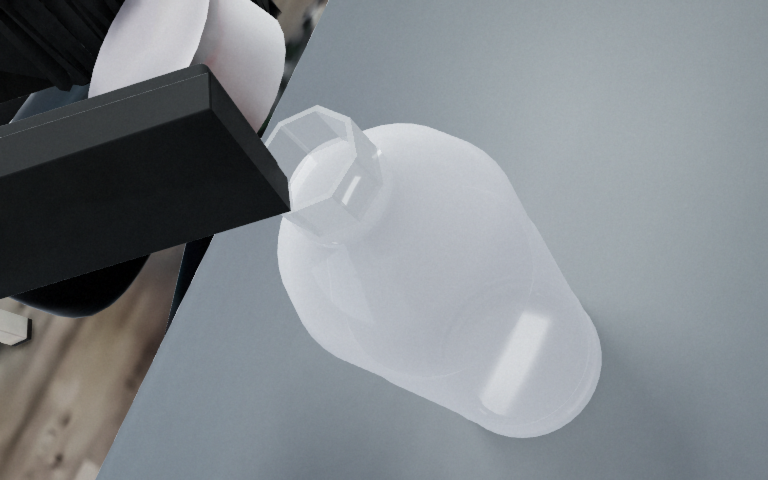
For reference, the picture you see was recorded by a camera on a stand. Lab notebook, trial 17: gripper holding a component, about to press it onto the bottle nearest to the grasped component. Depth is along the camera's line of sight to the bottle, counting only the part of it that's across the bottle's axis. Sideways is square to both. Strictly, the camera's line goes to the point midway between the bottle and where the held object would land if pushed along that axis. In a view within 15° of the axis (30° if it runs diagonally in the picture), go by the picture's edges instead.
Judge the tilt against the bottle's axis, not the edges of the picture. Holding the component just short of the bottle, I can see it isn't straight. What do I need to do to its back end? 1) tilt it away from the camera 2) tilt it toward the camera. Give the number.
2
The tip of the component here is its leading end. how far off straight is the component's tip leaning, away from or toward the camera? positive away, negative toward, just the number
-8°
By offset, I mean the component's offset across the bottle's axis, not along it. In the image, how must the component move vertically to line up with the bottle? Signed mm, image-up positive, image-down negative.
+0.7 mm
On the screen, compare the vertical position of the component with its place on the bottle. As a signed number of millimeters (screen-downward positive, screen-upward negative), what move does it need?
-0.7 mm
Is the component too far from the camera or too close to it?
Too close to the camera, by 1.7 mm.
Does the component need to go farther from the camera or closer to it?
Farther from the camera, by 1.7 mm.
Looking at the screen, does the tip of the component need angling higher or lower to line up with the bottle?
Lower
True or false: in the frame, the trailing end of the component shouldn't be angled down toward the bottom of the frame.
True
